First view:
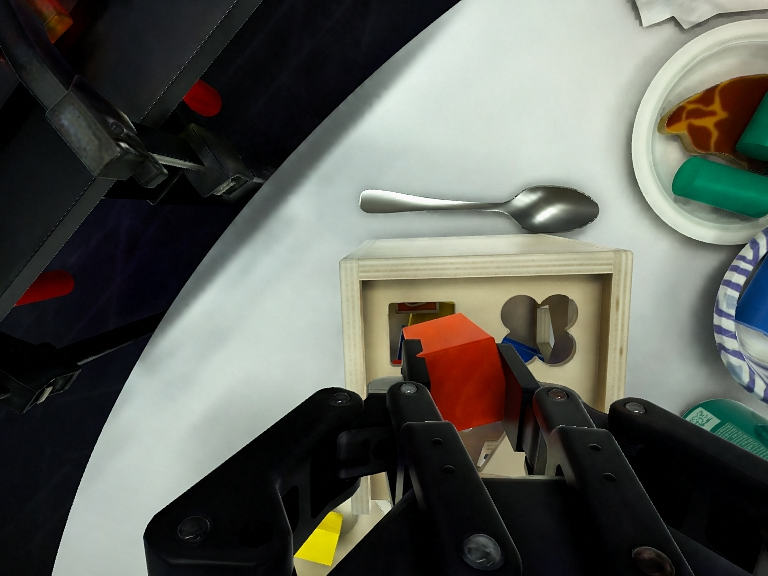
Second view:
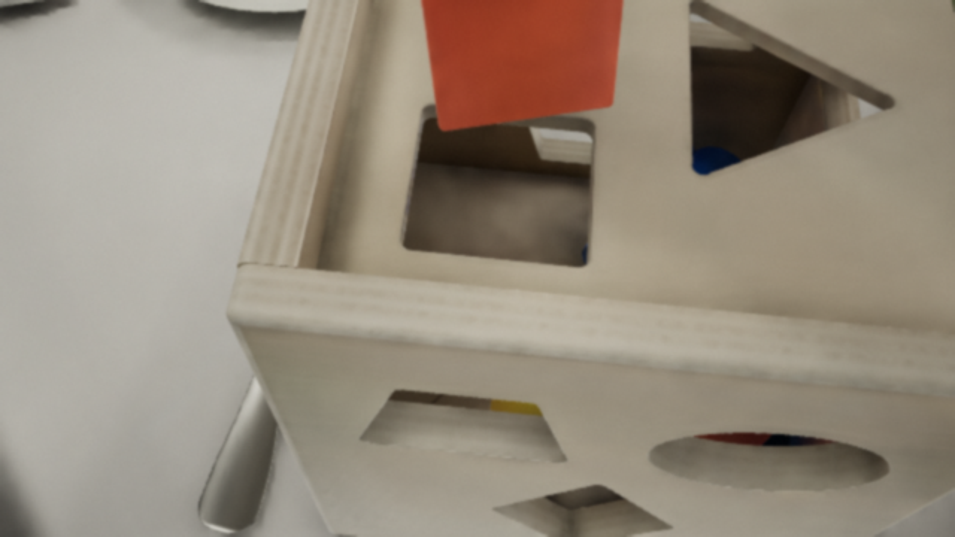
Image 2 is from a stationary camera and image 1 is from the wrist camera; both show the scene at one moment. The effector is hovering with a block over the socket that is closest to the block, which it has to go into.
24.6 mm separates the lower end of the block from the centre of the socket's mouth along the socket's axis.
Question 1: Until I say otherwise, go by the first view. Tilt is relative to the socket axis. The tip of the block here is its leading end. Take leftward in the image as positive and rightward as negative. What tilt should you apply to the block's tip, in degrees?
-4°
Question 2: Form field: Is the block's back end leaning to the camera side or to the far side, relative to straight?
The back end leans 5° to the camera side.
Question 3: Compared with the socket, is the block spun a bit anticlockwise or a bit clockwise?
anticlockwise
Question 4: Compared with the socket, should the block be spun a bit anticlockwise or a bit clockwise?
clockwise
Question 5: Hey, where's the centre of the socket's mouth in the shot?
x=422, y=334
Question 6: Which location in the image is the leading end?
x=439, y=349
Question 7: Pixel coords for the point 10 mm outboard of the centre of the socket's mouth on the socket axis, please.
x=422, y=340
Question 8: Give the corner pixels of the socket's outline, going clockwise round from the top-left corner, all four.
x=387, y=302, x=455, y=301, x=455, y=366, x=390, y=366
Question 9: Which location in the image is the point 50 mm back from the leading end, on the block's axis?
x=457, y=379
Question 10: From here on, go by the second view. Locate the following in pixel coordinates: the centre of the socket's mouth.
x=502, y=181
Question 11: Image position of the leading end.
x=514, y=62
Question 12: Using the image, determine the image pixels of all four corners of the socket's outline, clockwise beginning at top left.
x=423, y=103, x=595, y=119, x=590, y=268, x=398, y=249
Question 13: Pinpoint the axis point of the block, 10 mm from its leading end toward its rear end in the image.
x=512, y=15
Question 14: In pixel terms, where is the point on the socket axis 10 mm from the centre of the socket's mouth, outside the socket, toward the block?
x=505, y=148
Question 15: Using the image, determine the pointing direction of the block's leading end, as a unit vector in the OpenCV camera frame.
[0.06, 0.56, 0.83]
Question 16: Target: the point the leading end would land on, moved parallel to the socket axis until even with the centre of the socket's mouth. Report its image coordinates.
x=505, y=150
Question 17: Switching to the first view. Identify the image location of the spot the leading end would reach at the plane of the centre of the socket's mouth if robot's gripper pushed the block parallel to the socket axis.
x=436, y=334
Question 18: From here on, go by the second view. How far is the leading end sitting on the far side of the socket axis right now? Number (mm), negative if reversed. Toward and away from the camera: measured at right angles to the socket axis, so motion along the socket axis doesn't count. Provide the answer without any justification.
+7
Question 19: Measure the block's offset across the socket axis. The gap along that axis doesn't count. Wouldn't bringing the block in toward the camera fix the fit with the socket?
Yes
